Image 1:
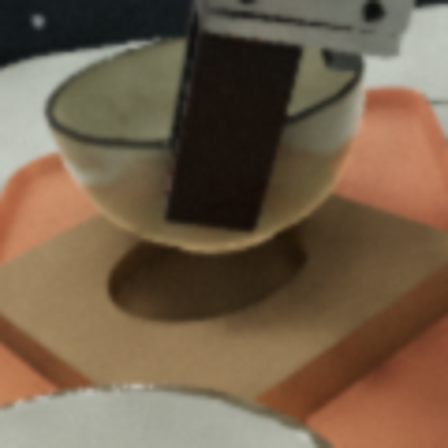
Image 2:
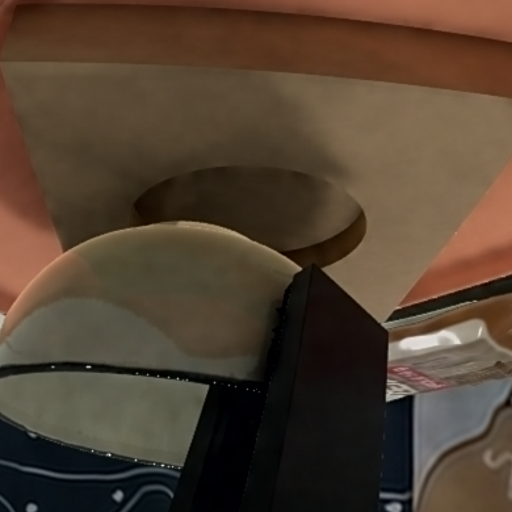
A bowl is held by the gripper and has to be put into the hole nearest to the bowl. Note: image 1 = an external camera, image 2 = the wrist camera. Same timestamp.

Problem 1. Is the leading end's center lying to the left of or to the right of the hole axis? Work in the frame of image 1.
right
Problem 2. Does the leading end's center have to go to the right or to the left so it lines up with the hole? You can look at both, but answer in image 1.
left
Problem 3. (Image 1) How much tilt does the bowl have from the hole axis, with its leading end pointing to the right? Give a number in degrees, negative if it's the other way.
-4
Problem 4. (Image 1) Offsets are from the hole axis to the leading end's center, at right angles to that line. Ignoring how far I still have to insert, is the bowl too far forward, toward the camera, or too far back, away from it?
It's too far back.
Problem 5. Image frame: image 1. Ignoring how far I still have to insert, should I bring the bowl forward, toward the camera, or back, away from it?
I should bring it forward.
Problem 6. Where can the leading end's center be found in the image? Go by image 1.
(225, 222)
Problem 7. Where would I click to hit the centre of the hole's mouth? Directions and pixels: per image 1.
(207, 263)
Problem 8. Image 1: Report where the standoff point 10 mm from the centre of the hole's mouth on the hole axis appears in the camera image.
(201, 239)
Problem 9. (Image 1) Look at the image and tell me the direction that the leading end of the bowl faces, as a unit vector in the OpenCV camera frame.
[0.24, 0.89, 0.39]
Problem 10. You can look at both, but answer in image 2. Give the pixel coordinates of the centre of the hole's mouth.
(247, 231)
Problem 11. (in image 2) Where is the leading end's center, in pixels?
(195, 257)
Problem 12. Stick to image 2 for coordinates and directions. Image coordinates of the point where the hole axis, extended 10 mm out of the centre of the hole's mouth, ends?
(246, 259)
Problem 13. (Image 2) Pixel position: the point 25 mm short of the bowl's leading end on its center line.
(185, 330)
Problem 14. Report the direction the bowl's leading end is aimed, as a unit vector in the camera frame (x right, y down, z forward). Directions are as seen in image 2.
[0.11, -0.89, 0.45]
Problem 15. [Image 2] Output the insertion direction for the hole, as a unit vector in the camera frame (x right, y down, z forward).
[0.05, -0.91, 0.41]
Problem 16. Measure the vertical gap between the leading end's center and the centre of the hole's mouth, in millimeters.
7 mm
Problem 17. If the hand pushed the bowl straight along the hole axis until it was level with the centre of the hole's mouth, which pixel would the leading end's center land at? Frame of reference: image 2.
(196, 237)
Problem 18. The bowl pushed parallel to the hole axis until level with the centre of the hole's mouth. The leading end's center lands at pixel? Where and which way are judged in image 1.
(229, 239)
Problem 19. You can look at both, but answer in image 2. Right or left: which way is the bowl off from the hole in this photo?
It's off to the left.
